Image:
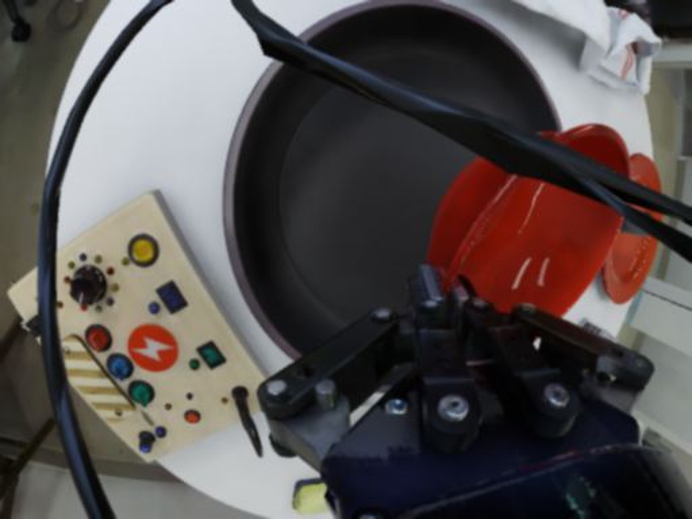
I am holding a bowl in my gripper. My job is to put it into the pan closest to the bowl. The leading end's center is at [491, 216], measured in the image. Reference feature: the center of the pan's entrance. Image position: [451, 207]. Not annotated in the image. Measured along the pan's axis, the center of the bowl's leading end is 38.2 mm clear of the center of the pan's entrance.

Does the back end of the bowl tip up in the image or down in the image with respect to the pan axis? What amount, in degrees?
down, 19 deg
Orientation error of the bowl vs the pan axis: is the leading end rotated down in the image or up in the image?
up
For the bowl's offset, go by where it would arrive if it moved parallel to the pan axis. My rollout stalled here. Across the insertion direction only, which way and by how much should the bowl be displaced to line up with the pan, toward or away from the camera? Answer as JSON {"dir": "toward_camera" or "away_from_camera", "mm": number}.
{"dir": "toward_camera", "mm": 4.2}
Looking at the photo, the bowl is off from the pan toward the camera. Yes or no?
No
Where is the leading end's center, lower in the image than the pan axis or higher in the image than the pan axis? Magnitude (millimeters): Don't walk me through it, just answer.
0.0 mm
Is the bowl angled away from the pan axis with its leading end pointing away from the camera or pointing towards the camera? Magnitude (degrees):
towards, 7 deg
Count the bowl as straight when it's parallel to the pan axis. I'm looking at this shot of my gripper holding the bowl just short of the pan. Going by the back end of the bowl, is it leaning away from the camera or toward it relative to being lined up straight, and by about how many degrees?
Away from the camera, 7°
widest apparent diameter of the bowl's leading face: 145 px
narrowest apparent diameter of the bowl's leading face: 87 px
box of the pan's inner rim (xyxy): [235, 5, 567, 385]
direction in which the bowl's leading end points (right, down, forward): [-0.37, -0.56, 0.74]
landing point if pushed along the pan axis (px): [455, 208]
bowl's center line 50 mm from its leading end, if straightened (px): [551, 232]
